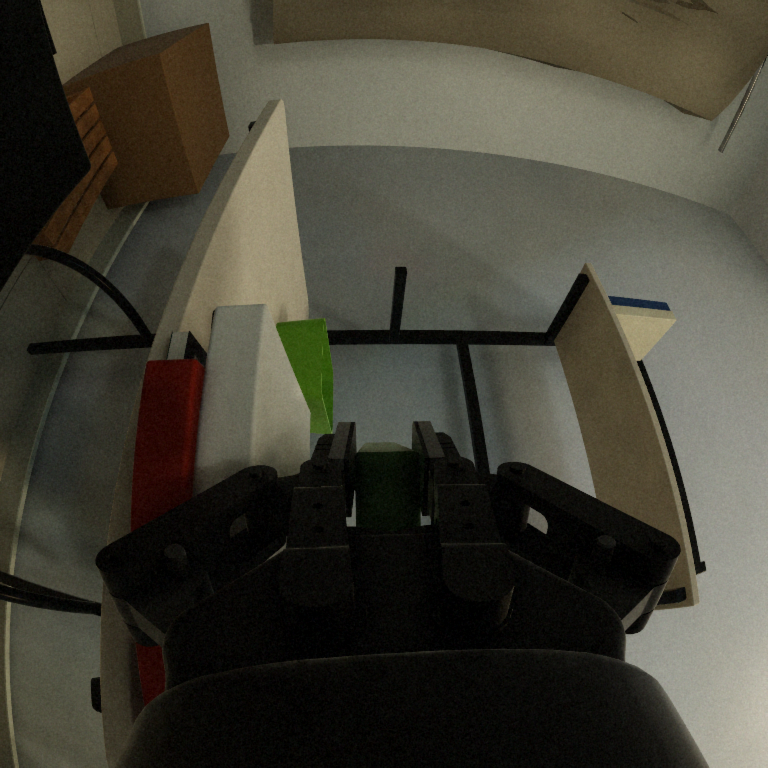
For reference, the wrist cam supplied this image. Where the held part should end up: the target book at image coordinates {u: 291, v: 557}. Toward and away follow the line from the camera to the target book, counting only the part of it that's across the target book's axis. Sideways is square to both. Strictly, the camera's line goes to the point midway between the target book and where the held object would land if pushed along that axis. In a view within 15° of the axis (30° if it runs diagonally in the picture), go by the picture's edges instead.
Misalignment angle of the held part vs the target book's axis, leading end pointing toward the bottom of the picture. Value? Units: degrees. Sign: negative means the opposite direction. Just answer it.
-1
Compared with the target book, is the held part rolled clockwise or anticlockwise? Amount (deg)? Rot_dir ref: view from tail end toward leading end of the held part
Anticlockwise, 14 degrees
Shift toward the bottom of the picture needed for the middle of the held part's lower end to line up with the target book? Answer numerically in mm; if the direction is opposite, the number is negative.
-25.0
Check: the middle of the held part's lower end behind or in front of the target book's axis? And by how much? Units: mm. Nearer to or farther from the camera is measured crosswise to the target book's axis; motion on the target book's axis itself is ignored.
Unclear from this view: probably between 19.0 mm behind and 31.0 mm behind. I'd look again from closer, or from another side.
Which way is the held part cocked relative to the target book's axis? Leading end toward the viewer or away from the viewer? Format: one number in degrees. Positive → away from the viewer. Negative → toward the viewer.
+1
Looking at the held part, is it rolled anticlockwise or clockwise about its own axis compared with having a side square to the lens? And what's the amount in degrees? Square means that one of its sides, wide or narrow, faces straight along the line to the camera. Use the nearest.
Anticlockwise, 25 degrees
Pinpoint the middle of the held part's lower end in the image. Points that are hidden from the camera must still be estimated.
(364, 603)
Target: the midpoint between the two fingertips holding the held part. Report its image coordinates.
(384, 450)
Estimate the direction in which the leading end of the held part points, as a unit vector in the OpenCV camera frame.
[-1.00, 0.01, -0.03]
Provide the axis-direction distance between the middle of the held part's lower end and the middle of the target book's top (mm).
35.7 mm
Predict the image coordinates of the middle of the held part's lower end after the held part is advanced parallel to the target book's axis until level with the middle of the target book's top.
(300, 603)
